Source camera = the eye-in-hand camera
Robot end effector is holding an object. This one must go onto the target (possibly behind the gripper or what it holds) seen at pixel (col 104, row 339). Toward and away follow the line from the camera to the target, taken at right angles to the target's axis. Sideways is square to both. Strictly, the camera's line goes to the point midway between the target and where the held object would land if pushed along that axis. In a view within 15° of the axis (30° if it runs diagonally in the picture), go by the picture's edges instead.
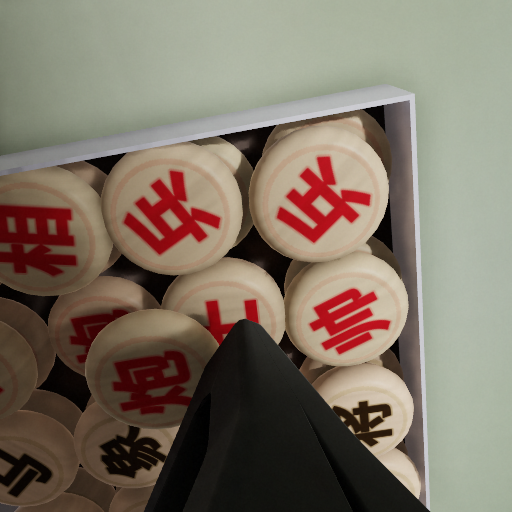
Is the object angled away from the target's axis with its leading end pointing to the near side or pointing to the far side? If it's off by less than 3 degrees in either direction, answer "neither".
neither
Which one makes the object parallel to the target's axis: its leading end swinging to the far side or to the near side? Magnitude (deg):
far side, 1 degree
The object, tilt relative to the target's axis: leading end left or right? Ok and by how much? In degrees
left, 2 degrees
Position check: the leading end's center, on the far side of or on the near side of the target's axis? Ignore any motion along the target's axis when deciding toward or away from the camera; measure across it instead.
near side
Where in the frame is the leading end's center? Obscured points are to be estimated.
(158, 357)
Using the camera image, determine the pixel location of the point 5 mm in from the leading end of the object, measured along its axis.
(155, 373)
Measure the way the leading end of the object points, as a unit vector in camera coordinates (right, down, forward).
[-0.07, -0.44, 0.89]
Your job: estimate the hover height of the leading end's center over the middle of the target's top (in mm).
10.9 mm
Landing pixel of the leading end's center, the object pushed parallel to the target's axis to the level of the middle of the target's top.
(164, 328)
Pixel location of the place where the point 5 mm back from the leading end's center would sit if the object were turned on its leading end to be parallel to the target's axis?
(155, 373)
